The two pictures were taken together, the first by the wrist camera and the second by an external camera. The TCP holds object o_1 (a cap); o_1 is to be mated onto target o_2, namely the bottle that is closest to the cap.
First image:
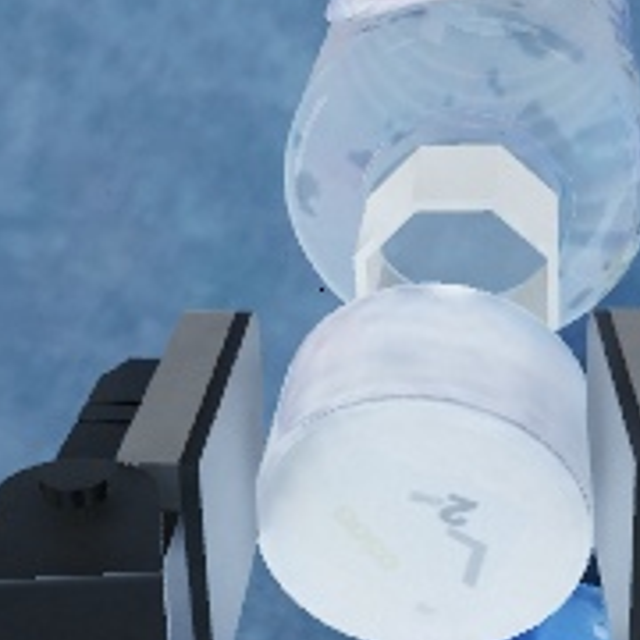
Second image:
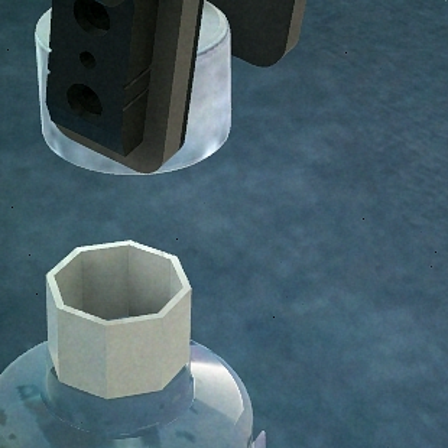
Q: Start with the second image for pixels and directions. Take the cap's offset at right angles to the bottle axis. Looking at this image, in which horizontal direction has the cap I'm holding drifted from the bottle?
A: To the right.
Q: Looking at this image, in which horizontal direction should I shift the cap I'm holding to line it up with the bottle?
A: To the left.
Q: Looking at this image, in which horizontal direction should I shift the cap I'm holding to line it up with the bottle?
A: To the left.
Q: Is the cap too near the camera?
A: Yes
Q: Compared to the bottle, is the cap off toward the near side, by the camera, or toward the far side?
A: Toward the near side, 1.6 mm.
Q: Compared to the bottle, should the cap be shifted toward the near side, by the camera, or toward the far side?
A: Toward the far side, 1.6 mm.
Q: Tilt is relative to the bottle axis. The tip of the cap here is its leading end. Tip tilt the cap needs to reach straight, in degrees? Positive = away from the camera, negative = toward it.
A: +4°
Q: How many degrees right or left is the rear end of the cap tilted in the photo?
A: 3° left.
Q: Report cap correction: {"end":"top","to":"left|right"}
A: {"end":"top","to":"right"}
